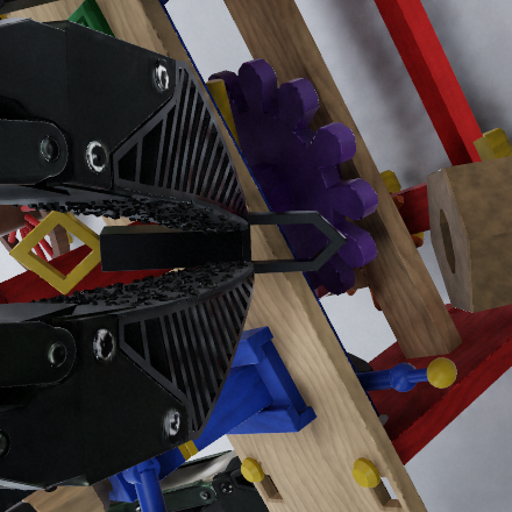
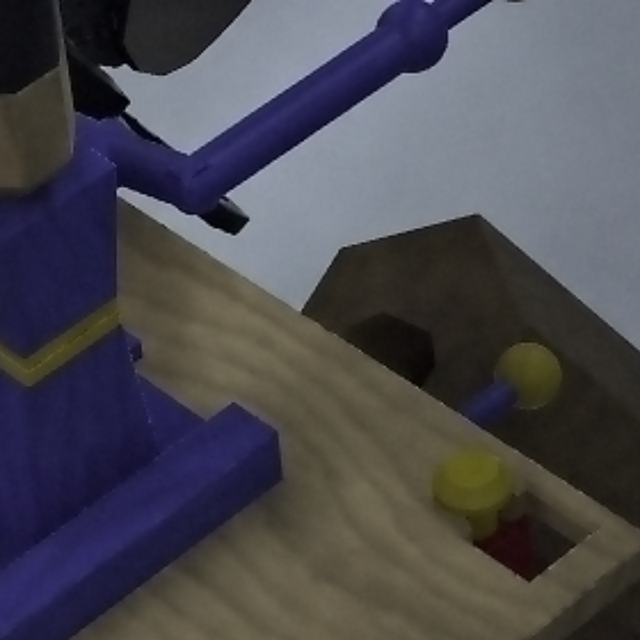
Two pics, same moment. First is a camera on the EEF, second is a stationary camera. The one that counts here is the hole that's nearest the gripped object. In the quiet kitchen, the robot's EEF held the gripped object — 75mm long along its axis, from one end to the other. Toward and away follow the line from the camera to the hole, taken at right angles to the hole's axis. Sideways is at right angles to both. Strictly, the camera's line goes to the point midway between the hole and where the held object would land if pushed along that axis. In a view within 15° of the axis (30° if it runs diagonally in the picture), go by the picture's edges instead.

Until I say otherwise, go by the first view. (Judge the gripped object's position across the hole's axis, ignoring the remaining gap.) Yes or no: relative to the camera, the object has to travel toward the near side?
No
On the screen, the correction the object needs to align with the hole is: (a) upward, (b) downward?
(b) downward
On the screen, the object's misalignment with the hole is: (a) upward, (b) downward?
(a) upward
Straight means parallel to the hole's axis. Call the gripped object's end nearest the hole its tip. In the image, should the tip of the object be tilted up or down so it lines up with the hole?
up
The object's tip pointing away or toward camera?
away
